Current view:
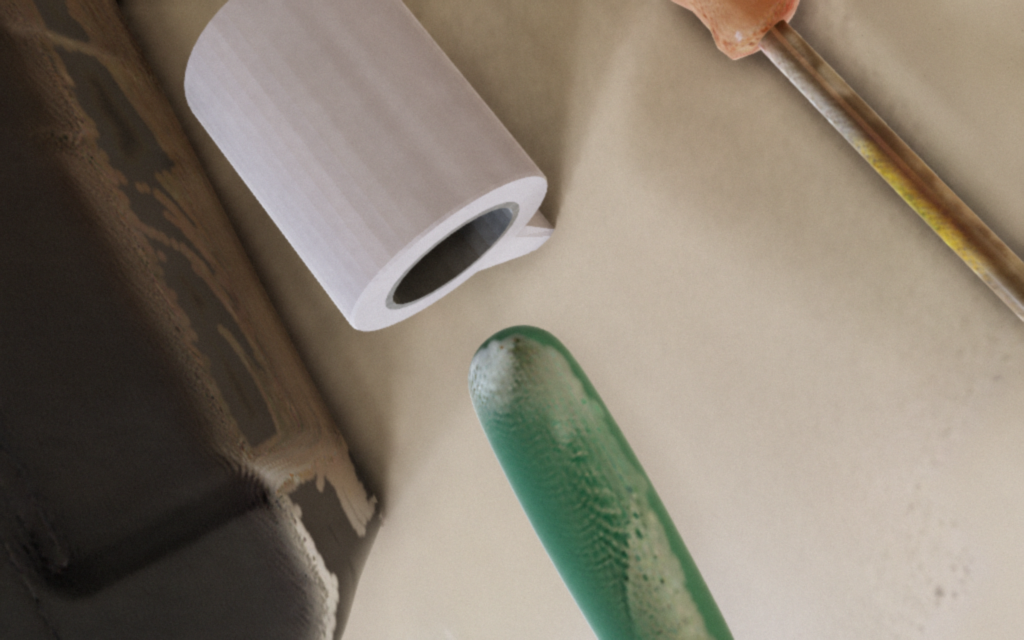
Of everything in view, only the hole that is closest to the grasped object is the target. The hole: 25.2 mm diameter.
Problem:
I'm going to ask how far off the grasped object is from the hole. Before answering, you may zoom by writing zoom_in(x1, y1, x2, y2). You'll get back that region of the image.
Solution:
zoom_in(260, 60, 810, 610)
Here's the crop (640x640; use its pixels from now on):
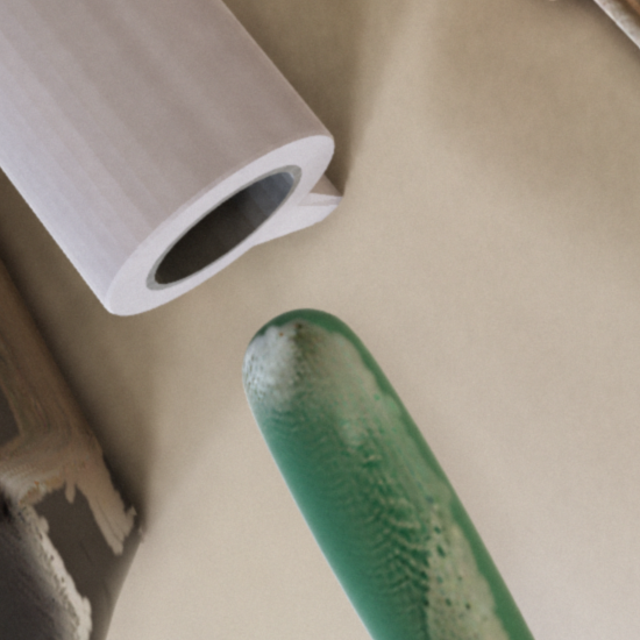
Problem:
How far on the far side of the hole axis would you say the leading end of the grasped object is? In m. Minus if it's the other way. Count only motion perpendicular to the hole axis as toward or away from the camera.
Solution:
+0.0152
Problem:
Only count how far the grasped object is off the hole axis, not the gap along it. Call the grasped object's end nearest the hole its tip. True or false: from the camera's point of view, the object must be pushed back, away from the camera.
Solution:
False
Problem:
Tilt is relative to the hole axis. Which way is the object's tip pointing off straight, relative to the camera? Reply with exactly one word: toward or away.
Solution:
away
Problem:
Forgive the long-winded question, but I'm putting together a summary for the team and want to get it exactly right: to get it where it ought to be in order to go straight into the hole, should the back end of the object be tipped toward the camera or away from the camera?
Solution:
Away
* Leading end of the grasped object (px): x=275, y=319
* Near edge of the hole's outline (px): x=211, y=210
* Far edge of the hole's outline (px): x=237, y=245
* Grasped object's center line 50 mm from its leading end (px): x=440, y=607
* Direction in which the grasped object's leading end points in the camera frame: [-0.48, -0.83, 0.27]
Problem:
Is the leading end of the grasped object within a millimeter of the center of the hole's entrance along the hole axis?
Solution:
No
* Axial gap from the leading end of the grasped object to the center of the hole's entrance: 0.0129 m
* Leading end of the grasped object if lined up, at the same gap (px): x=279, y=298
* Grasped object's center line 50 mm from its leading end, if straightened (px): x=474, y=575
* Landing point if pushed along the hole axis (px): x=227, y=257
